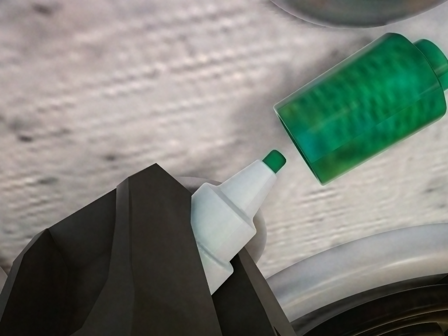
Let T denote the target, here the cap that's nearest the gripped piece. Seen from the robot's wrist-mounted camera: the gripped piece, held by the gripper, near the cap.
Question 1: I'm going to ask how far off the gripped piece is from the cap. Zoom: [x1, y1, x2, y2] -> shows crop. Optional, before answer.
[140, 50, 360, 270]
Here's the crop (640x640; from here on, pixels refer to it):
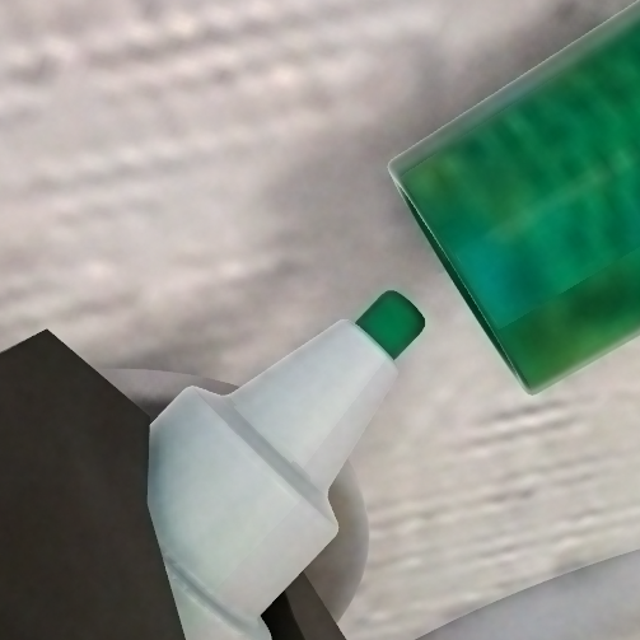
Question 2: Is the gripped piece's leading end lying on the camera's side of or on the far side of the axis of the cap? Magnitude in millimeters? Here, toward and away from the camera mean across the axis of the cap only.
Unclear from this view: somewhere between 3 mm to the camera's side and 8 mm to the far side. A closer look or another angle would help.
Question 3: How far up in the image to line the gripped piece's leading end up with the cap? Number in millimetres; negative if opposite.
0
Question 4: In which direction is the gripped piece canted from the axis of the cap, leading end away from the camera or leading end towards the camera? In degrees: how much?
Away, 9 degrees
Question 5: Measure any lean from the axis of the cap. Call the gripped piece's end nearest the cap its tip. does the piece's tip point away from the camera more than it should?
yes
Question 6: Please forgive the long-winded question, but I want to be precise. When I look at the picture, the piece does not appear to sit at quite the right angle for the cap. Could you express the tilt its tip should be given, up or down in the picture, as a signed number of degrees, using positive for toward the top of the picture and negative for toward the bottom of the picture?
-15°
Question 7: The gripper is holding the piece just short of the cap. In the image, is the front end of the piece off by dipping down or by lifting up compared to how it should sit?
up
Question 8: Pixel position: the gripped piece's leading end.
(410, 304)
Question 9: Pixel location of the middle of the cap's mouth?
(456, 281)
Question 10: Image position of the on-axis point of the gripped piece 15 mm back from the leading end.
(251, 470)
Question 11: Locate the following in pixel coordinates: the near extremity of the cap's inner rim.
(460, 279)
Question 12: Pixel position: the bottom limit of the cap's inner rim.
(516, 377)
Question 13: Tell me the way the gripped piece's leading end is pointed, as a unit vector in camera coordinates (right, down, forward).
[0.69, -0.72, 0.02]
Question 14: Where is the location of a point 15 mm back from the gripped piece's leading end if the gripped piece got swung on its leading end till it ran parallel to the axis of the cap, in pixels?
(217, 421)
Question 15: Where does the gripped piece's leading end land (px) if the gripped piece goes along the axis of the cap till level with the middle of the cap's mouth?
(453, 278)
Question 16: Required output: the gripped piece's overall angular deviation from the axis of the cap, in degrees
18 degrees
